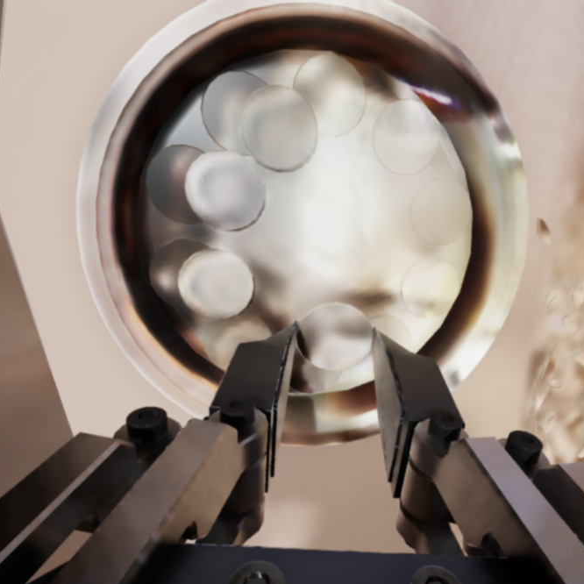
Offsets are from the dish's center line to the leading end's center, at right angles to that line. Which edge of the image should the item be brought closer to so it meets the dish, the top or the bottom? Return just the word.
top
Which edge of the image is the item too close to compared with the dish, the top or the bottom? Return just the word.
bottom
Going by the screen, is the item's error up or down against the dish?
The error is down on the screen.
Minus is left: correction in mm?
1 mm
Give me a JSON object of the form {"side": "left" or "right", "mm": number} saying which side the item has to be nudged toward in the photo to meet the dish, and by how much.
{"side": "right", "mm": 1}
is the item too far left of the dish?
yes
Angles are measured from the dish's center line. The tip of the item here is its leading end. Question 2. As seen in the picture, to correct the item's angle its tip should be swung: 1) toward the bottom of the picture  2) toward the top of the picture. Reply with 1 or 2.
1
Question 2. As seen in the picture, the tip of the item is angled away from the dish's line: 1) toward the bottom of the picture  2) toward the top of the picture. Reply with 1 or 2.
2
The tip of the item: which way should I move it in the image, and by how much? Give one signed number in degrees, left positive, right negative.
10°
